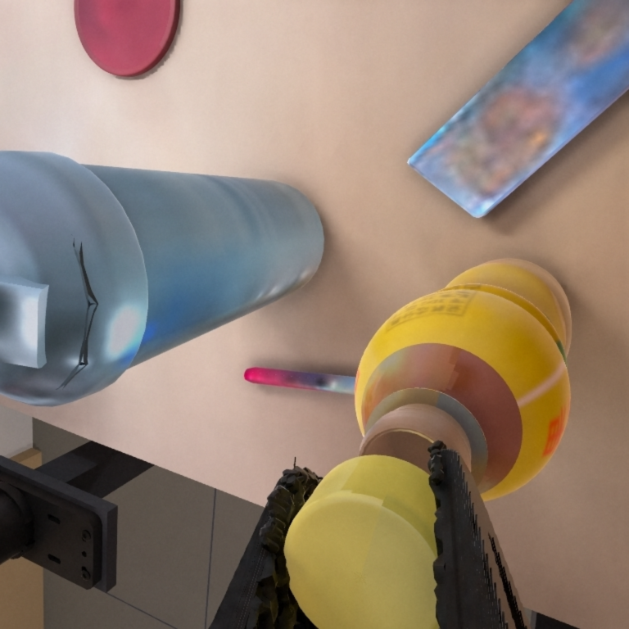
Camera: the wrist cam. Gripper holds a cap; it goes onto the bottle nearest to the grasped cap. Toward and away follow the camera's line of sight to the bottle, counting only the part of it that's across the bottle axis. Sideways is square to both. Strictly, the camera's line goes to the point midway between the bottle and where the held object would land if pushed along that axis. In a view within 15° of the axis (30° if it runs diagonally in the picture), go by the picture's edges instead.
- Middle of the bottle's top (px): (406,474)
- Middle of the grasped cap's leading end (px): (384,528)
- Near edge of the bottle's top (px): (431,434)
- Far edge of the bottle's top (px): (383,512)
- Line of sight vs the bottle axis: 31°
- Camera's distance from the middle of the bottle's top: 14.3 cm
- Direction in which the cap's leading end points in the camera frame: [0.36, -0.14, 0.92]
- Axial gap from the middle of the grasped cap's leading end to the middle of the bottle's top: 25.7 mm
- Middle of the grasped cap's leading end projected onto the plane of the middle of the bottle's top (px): (418,472)
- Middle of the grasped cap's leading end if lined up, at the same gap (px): (370,531)
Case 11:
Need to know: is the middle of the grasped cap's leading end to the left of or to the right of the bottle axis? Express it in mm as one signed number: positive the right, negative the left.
2.1
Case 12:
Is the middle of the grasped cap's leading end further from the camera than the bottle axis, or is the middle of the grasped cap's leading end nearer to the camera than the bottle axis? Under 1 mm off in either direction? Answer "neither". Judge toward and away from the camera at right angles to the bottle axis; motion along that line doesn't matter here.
Nearer
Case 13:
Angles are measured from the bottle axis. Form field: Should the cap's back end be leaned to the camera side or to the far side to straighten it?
The back end should be leaned 4° to the far side.
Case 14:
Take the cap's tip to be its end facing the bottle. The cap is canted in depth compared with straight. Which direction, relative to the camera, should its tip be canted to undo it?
Toward the camera
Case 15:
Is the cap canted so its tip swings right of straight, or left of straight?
Left
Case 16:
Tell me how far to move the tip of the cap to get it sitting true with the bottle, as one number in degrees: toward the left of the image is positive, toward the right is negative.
-2°
